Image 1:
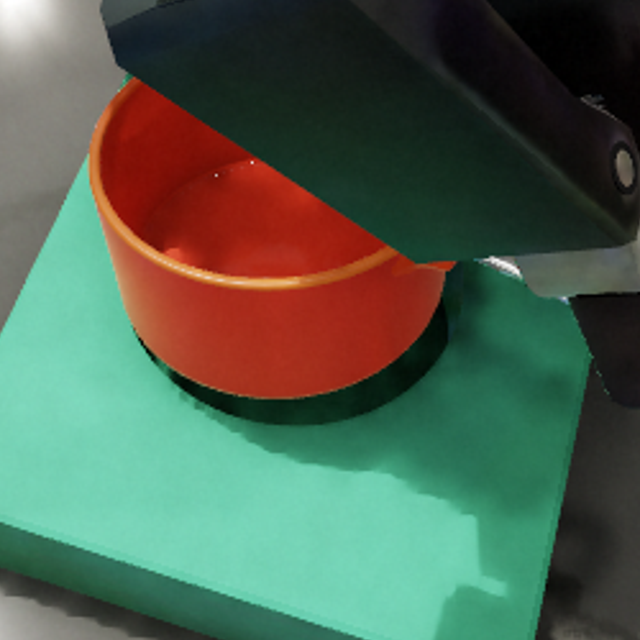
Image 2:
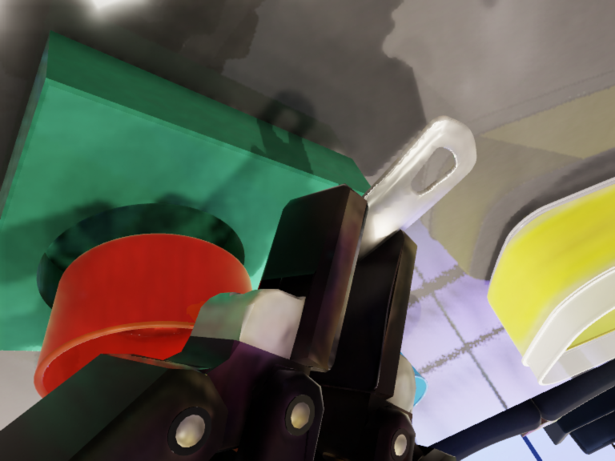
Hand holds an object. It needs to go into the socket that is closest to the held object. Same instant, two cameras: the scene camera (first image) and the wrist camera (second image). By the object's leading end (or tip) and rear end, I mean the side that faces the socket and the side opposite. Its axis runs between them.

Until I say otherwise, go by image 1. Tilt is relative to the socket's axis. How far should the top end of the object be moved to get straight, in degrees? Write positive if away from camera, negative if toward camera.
-8°
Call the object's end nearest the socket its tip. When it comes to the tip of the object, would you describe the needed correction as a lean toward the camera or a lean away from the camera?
Away
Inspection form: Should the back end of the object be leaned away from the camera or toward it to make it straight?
The back end should be leaned 8° toward the camera.
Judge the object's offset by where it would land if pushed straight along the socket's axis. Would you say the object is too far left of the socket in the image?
Yes
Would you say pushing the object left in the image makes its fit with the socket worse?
Yes
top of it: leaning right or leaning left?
left
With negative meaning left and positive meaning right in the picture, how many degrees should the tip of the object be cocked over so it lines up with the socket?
-4°
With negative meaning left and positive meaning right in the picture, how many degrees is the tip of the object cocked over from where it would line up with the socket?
4°
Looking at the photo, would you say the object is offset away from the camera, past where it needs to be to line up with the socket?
No
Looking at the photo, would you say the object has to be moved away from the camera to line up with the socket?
Yes
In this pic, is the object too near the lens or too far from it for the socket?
Too near
